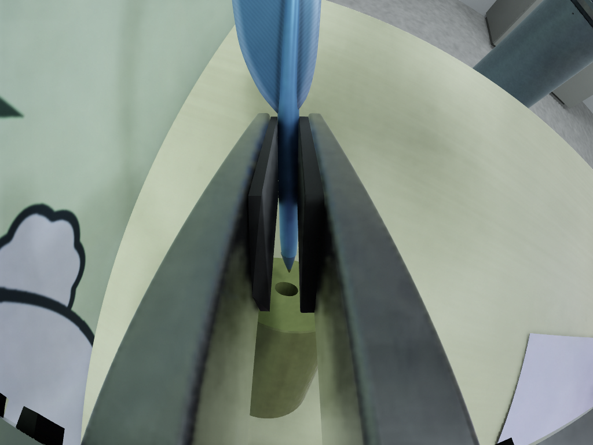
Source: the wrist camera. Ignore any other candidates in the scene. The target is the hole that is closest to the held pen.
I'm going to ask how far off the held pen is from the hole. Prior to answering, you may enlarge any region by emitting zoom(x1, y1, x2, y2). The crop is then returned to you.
zoom(230, 190, 360, 320)
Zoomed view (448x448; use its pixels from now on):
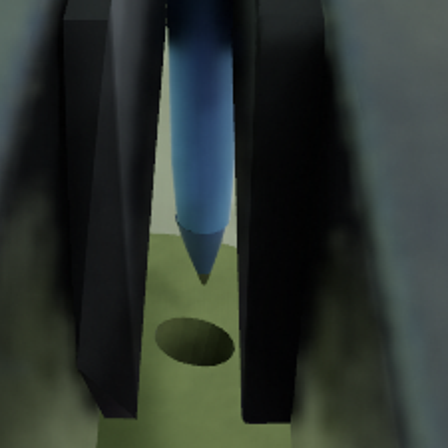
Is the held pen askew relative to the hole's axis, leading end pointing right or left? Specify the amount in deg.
Right, 11.7 degrees
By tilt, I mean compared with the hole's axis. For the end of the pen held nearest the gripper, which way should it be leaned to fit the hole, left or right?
right
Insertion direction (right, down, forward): [-0.21, 0.90, 0.39]
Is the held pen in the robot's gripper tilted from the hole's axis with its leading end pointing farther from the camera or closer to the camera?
Farther
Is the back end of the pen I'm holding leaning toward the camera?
Yes.
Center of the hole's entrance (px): (194, 341)
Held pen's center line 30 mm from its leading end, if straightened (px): (262, 37)
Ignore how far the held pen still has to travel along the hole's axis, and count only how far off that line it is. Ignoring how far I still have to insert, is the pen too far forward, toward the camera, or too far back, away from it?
It's too far back.
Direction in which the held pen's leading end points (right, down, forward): [0.01, 0.88, 0.47]
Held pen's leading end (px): (204, 283)
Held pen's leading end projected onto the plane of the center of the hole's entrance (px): (196, 315)
